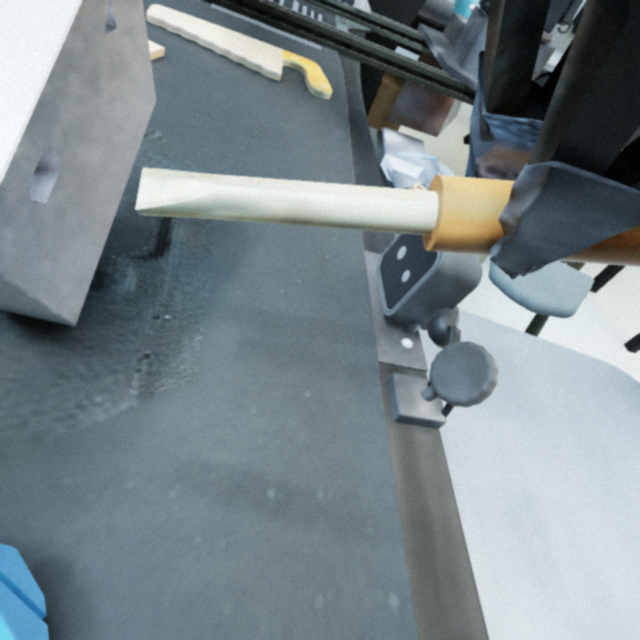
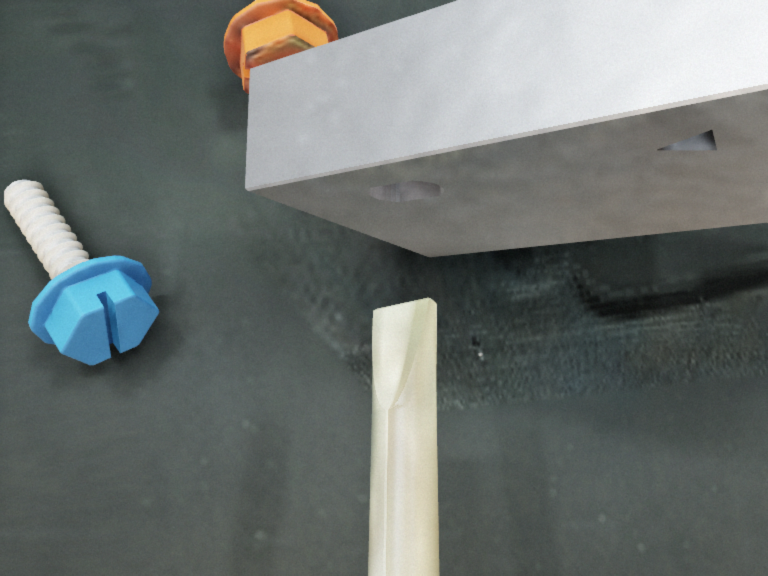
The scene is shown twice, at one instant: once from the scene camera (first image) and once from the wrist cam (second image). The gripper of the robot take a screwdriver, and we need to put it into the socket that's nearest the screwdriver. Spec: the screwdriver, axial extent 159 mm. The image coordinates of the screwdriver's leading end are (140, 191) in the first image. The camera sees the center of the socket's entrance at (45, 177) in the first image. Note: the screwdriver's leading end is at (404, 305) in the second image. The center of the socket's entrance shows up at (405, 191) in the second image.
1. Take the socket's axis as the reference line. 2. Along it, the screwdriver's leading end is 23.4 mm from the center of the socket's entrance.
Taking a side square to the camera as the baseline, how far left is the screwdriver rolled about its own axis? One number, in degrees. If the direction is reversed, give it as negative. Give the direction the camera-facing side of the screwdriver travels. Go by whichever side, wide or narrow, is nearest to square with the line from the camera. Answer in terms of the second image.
30
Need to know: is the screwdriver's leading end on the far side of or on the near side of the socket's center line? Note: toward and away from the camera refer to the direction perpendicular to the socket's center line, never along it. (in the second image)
near side
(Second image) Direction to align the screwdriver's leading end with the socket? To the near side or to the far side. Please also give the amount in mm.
far side, 5 mm
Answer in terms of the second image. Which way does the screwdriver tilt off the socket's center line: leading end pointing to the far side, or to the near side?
far side
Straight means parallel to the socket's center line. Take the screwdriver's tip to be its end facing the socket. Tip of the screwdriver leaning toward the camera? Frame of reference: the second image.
No
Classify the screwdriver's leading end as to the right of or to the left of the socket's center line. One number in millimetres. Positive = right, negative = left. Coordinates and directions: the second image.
0
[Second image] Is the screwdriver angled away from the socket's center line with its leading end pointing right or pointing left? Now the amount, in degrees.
0°
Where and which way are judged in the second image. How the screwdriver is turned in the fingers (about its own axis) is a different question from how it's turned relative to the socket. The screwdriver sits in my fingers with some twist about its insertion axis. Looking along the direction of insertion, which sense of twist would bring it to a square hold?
Clockwise
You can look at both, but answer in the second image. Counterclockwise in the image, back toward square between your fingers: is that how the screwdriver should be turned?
No
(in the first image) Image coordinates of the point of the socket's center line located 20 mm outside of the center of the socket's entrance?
(126, 201)
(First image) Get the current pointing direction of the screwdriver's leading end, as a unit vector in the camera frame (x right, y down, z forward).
[-1.00, -0.07, -0.02]
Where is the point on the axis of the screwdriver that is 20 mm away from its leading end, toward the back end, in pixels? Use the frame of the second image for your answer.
(404, 410)
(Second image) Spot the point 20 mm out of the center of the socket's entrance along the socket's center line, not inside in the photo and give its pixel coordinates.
(405, 290)
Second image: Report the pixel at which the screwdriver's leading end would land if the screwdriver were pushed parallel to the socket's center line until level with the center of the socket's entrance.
(405, 184)
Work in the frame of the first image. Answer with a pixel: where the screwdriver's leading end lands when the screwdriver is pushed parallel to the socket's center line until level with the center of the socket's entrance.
(42, 161)
